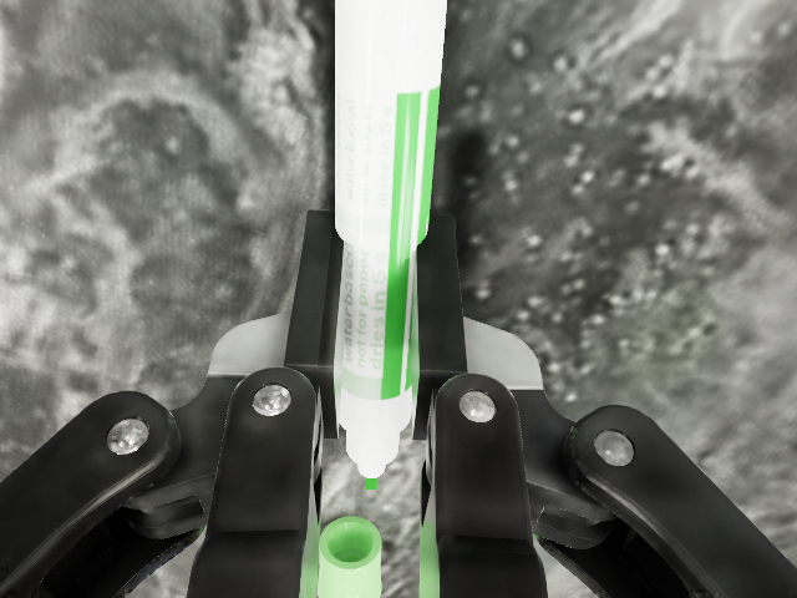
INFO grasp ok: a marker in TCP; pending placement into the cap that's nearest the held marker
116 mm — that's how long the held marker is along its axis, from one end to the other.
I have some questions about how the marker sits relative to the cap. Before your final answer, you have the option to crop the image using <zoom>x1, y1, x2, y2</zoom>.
<zoom>220, 318, 500, 598</zoom>
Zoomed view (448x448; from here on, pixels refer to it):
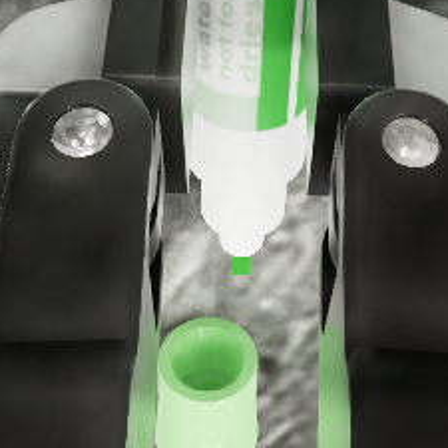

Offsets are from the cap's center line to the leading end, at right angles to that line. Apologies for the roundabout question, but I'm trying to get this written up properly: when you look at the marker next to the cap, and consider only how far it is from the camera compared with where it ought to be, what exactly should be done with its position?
Move it farther from the camera

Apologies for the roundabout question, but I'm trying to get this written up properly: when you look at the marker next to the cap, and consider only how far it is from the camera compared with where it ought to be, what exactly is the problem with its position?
It's too close to the camera

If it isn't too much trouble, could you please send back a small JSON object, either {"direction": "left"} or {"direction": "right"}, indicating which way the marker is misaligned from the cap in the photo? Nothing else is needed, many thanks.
{"direction": "right"}

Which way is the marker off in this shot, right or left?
It's off to the right.

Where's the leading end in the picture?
[240, 267]

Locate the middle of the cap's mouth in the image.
[207, 357]

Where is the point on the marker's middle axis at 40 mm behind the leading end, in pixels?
[249, 61]

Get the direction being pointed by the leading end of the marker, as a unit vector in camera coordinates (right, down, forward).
[-0.05, 0.84, 0.54]

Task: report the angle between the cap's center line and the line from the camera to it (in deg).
36°

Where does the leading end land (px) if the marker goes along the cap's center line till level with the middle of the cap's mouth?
[235, 383]
